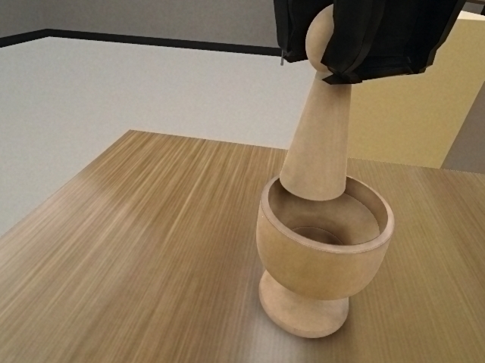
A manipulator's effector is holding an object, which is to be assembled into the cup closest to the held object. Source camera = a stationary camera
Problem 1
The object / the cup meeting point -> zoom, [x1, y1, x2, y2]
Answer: [195, 40, 485, 330]
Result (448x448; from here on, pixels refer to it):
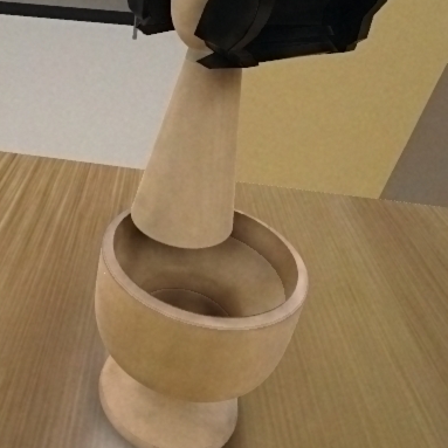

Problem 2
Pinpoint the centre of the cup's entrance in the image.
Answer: (202,251)

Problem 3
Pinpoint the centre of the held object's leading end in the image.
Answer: (180,218)

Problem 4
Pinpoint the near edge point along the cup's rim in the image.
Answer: (190,313)

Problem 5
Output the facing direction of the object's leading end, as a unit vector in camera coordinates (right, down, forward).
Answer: [-0.04, 0.82, 0.57]

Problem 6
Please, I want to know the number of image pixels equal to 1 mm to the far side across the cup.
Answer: 2.5

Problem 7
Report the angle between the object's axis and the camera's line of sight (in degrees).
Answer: 57°

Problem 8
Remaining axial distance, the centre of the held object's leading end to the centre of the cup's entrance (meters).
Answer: 0.0028 m

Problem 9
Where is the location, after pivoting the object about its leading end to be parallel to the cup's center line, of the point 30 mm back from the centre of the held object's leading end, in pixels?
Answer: (205,102)

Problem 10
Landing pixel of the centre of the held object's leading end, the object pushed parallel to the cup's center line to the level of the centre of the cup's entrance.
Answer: (178,227)

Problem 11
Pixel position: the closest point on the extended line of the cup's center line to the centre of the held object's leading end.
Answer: (204,241)

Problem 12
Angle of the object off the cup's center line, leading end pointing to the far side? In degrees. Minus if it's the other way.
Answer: 0

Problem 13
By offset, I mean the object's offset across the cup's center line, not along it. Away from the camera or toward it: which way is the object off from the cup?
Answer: away

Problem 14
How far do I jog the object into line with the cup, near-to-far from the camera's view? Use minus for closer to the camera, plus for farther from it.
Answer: -7.5 mm
